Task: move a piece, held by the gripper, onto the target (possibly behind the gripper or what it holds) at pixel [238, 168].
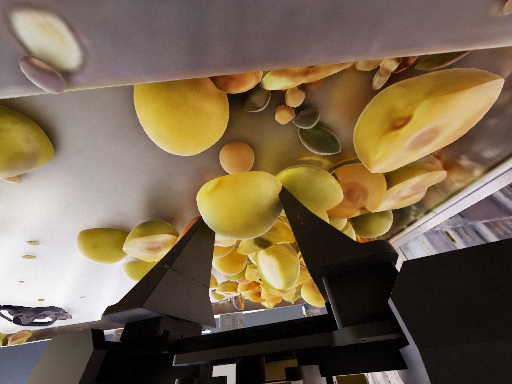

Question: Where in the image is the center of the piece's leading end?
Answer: [241, 197]
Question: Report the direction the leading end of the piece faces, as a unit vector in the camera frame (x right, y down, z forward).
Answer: [-0.14, -0.79, 0.60]
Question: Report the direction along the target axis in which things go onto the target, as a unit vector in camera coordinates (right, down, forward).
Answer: [-0.13, -0.79, 0.60]
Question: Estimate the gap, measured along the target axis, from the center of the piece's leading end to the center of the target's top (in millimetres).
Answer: 27 mm
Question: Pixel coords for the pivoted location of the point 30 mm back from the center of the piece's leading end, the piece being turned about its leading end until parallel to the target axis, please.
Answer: [244, 234]
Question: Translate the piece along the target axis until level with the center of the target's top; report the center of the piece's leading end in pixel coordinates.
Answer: [238, 171]
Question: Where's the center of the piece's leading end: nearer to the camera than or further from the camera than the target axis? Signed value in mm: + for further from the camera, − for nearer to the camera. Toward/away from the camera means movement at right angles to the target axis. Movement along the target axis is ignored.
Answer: 3
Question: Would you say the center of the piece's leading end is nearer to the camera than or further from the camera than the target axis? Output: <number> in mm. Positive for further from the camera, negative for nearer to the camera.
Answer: 3
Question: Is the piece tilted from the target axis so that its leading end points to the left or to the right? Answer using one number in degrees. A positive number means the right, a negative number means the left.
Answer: -0.7
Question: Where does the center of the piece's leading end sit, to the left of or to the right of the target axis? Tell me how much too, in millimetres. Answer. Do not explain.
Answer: 0 mm
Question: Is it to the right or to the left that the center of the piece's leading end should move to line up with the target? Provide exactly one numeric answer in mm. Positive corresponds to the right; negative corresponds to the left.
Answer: 0
